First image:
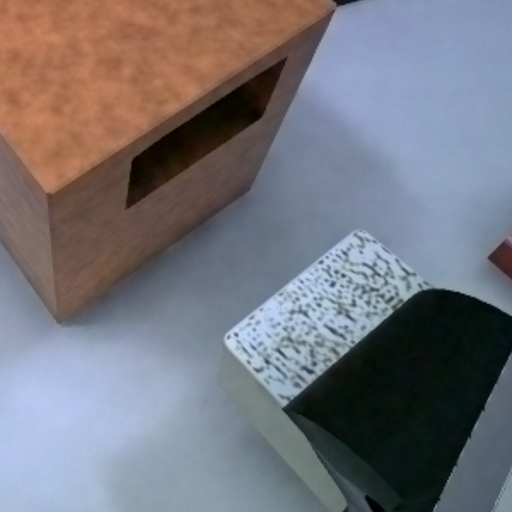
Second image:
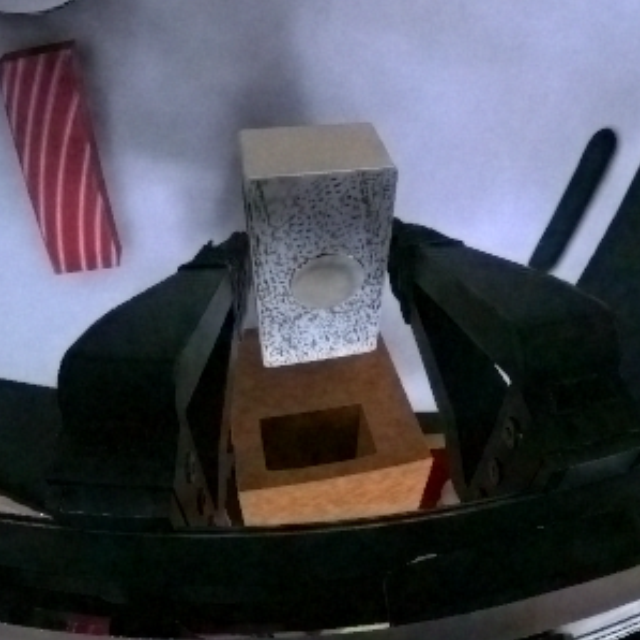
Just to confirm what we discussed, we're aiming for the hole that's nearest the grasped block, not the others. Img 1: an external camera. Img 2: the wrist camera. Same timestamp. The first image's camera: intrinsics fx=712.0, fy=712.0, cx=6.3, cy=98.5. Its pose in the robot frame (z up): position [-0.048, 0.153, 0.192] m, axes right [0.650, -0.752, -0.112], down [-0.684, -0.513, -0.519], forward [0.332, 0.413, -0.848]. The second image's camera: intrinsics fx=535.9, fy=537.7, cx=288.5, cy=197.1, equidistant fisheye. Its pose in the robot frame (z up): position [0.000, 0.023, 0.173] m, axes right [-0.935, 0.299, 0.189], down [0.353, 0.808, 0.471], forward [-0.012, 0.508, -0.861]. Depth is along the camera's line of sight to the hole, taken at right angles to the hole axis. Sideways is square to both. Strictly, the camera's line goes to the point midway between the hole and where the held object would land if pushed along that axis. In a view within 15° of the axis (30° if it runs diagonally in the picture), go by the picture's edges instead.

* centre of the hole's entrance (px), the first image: (204, 135)
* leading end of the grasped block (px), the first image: (283, 303)
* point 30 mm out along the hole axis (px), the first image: (322, 257)
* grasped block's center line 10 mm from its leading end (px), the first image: (326, 344)
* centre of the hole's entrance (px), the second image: (316, 437)
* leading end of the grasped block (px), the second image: (314, 333)
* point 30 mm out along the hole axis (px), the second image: (316, 380)
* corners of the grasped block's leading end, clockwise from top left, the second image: (256, 316), (359, 301), (375, 351), (264, 368)
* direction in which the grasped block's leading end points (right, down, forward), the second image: [0.03, 0.79, 0.62]
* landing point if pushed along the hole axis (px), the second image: (314, 393)
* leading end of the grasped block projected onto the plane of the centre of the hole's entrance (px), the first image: (179, 187)
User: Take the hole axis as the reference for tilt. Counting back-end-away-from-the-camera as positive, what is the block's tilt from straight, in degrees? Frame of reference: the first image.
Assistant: -8 degrees
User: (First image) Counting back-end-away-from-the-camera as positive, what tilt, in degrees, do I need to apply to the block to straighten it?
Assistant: 8 degrees
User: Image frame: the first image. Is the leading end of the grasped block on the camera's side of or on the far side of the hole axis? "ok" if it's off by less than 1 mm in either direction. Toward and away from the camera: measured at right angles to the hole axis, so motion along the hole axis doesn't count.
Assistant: far side
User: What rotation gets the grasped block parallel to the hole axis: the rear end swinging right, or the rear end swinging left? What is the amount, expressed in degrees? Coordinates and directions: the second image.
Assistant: 0°
